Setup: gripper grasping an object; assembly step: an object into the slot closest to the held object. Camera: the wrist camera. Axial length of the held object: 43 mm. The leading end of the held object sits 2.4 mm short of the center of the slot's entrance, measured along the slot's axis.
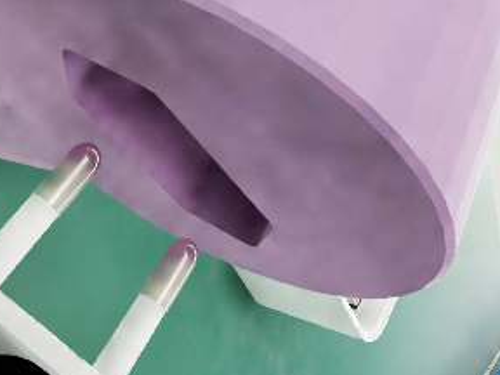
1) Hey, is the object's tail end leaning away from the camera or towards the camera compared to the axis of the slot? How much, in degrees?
Towards, 2°
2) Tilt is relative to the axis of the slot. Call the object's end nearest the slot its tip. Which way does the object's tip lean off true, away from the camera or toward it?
Away
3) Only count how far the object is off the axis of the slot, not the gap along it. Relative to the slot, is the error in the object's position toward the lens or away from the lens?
Away from the lens
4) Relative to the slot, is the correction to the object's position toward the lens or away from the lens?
Toward the lens
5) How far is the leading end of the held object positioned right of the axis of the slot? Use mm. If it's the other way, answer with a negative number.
-0.5
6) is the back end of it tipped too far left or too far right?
left
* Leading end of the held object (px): (145, 195)
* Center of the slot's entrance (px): (171, 161)
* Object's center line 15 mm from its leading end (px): (68, 299)
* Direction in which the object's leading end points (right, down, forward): [0.57, -0.71, 0.42]
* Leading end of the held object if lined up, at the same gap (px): (160, 178)
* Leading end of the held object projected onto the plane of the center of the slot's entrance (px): (154, 179)
